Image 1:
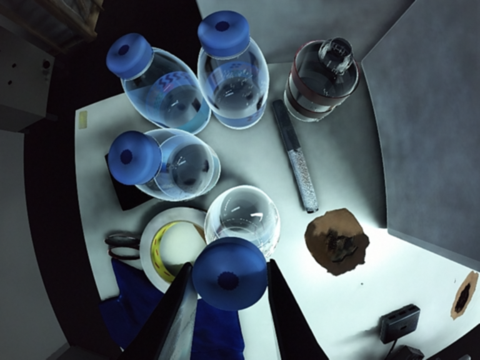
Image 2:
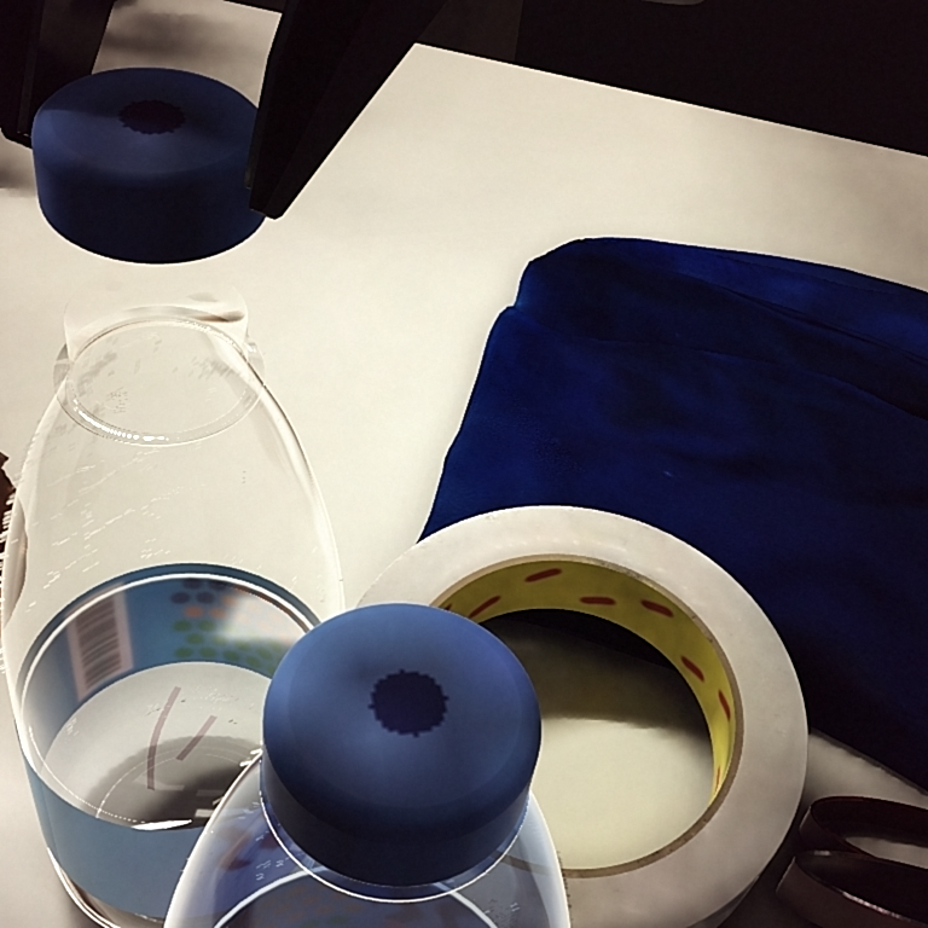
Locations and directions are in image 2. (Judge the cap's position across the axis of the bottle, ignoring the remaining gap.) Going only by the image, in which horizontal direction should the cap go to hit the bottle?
Leftward
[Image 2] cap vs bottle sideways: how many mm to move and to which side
1.0 mm, left
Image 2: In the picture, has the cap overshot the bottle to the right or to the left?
It has overshot to the right.
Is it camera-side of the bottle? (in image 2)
No.
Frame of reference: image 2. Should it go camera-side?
Yes.
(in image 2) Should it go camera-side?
Yes.
